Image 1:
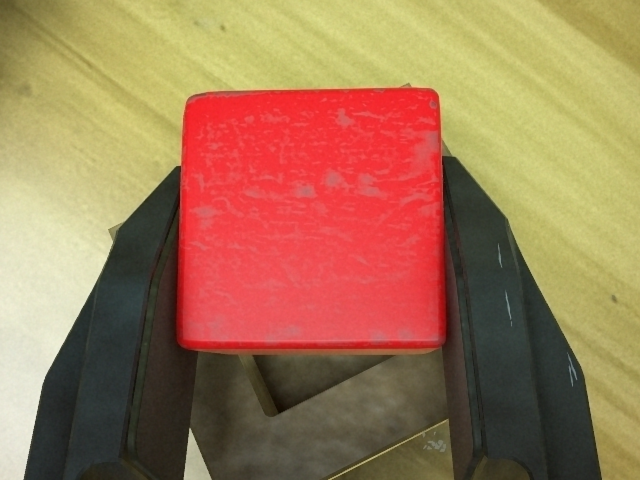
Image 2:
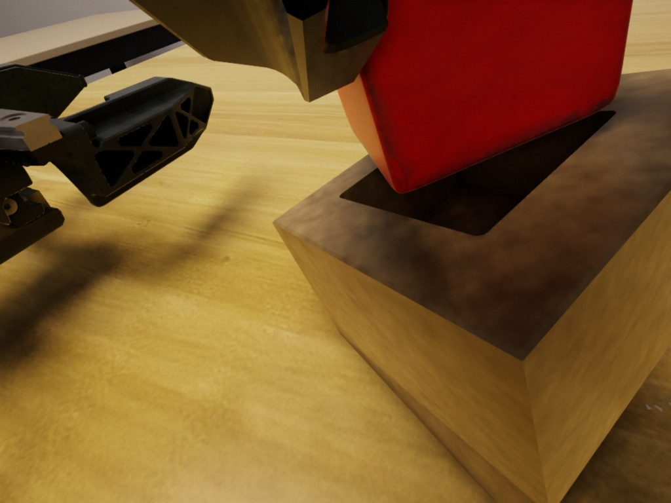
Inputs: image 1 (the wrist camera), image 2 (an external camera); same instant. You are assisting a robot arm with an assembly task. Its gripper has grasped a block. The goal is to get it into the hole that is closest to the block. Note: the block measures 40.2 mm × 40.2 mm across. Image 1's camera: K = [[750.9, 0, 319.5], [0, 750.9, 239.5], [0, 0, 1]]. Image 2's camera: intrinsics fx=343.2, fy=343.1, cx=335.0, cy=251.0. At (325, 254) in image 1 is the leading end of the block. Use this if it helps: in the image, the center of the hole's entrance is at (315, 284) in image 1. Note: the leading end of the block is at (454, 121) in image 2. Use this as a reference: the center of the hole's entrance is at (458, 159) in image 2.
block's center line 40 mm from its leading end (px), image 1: (309, 213)
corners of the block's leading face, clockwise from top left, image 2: (350, 130), (492, 67), (621, 106), (398, 200)
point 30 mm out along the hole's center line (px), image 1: (297, 246)
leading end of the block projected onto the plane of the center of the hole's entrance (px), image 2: (460, 148)
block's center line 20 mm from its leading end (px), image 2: (439, 18)
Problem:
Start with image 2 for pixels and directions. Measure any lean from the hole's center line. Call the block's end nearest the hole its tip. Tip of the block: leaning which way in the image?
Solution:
Left
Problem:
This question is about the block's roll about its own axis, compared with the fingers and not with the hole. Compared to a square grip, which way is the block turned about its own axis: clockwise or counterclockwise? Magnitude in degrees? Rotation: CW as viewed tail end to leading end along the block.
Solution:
clockwise, 1°
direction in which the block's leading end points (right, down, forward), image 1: [0.07, 0.17, 0.98]
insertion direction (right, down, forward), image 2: [0.39, 0.76, 0.52]
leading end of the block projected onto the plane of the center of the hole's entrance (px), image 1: (328, 262)
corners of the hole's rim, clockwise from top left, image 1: (188, 243), (359, 159), (450, 327), (267, 420)
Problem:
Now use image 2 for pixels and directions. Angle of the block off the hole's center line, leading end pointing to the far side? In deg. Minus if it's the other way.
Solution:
+5
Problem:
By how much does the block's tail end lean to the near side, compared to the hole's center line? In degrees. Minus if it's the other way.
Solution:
+5
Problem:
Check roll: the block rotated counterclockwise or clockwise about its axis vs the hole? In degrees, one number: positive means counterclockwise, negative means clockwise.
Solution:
-26
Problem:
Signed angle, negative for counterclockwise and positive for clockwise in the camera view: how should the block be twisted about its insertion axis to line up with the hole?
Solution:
-26°
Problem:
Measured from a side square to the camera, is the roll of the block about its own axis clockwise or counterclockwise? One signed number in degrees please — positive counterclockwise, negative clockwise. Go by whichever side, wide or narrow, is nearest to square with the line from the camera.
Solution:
+22
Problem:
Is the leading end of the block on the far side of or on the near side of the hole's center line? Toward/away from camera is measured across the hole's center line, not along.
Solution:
far side
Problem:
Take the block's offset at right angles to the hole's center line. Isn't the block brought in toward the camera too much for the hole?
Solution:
No
